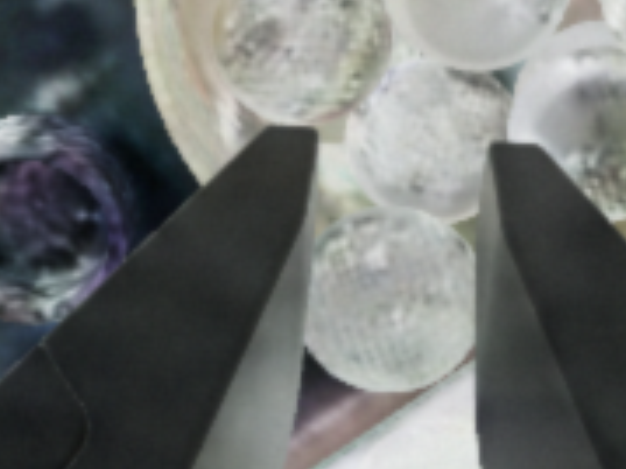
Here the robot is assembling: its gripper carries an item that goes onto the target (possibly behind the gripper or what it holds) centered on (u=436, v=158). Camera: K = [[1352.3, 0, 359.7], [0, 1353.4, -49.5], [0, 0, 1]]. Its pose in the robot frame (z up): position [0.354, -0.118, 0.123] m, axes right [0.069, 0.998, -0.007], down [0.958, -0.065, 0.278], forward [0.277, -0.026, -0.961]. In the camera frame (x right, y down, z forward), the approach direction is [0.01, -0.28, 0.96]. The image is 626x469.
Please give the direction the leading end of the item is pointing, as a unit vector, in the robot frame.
[0.12, 0.00, -0.99]
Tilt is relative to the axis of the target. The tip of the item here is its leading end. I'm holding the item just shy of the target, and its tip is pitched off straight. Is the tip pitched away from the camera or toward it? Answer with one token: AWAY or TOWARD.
AWAY
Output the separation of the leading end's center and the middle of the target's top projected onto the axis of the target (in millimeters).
8.2
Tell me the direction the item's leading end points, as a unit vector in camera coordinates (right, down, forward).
[0.01, -0.17, 0.99]
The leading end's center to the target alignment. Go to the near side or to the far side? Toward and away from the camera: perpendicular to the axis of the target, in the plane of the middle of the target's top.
near side
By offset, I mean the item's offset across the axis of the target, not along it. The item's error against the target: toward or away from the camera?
Away
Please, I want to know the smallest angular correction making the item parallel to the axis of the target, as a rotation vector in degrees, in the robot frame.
[0, 7, 0]
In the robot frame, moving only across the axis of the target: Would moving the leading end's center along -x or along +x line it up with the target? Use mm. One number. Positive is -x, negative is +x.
8.0
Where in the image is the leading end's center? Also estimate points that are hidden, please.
(389, 294)
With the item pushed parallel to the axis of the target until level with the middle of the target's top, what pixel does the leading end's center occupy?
(387, 245)
